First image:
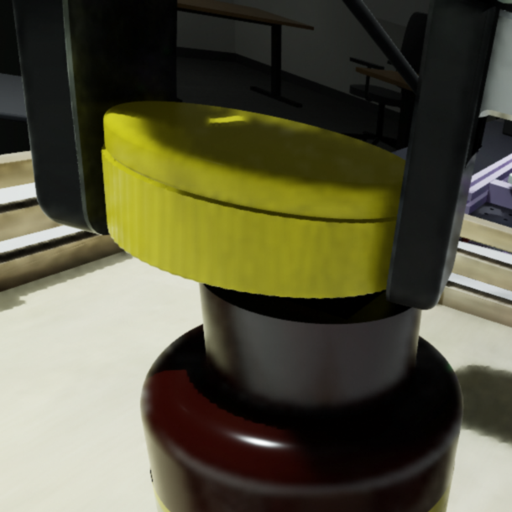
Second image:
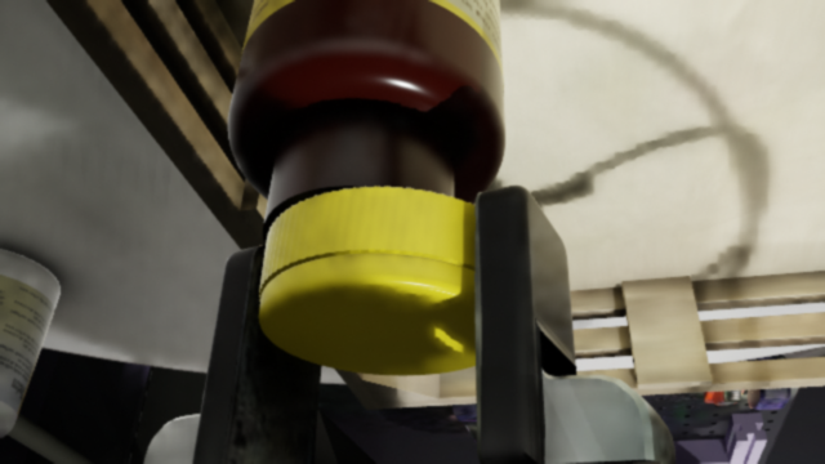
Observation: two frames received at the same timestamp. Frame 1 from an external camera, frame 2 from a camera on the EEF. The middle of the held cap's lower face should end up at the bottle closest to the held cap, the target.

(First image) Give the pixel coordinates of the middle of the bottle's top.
(318, 273)
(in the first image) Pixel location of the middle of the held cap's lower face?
(274, 242)
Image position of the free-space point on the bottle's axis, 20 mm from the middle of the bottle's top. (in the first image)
(320, 134)
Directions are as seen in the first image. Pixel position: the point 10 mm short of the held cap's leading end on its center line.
(277, 173)
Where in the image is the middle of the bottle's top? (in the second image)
(358, 244)
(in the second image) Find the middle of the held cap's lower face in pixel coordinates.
(392, 253)
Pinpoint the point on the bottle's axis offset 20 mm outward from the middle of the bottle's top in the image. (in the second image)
(348, 354)
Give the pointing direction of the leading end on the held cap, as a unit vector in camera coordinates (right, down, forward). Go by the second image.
[0.04, -0.87, 0.49]
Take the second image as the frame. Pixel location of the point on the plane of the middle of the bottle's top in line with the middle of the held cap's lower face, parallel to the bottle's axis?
(393, 235)
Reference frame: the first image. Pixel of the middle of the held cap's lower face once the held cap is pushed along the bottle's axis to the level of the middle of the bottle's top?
(274, 263)
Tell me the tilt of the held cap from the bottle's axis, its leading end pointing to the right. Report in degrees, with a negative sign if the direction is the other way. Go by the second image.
0
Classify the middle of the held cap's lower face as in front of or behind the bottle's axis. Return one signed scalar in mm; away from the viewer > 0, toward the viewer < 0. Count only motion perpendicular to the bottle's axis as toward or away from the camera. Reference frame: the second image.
-3
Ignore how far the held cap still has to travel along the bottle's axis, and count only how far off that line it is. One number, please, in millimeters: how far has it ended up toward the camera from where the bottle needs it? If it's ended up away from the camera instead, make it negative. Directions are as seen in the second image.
+3 mm
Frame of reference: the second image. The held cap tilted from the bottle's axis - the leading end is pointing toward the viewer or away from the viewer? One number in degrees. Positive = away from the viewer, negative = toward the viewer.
-5
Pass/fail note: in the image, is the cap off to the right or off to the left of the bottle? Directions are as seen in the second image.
Off to the right
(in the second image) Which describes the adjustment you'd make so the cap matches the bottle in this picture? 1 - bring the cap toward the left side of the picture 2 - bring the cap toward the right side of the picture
1
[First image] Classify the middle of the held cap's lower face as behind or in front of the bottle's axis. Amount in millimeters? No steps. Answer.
2 mm behind
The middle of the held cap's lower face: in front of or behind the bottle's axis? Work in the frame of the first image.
behind
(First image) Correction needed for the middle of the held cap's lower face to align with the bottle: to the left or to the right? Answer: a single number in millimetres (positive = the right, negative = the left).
6
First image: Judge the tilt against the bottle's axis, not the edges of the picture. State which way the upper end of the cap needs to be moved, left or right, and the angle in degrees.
Left, 3 degrees
